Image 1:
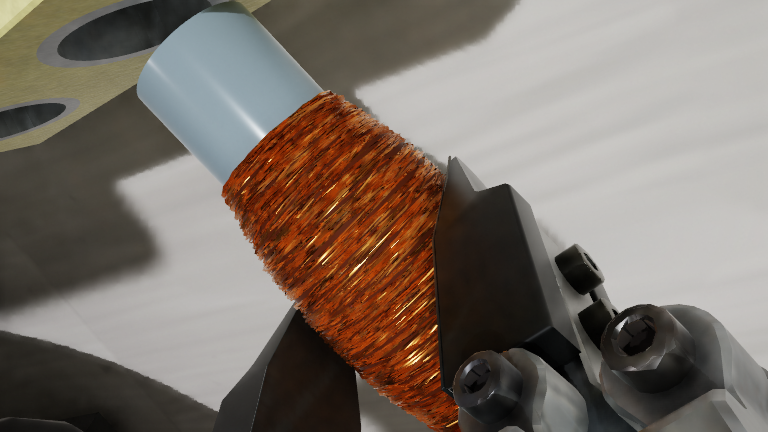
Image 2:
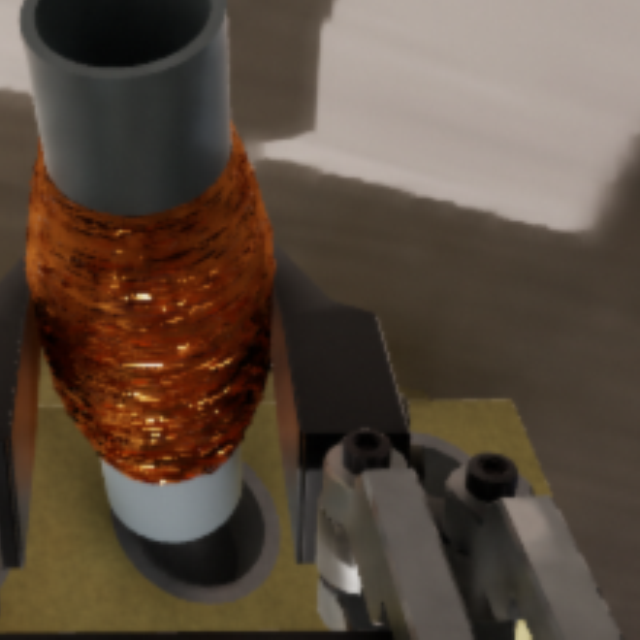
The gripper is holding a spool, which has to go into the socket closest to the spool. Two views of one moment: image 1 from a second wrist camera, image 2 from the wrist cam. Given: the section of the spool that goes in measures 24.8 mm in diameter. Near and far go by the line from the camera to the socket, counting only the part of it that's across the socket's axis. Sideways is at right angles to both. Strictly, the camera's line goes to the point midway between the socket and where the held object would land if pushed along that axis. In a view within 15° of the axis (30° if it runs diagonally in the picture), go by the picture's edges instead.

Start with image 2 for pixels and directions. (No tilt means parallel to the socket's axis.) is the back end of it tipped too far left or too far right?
left
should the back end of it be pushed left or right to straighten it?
right
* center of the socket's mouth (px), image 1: [138, 30]
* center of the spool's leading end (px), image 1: [194, 54]
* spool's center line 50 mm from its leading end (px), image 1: [385, 257]
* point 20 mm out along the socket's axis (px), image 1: [185, 137]
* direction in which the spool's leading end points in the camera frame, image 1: [-0.68, -0.73, -0.04]
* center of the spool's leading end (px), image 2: [173, 480]
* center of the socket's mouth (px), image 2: [196, 516]
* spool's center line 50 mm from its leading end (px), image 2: [156, 310]
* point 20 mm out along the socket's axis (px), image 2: [235, 466]
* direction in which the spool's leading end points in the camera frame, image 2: [0.09, 0.67, 0.74]
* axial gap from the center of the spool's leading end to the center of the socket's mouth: 7 mm
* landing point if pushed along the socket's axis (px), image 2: [161, 498]
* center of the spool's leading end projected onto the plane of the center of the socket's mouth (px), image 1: [177, 15]
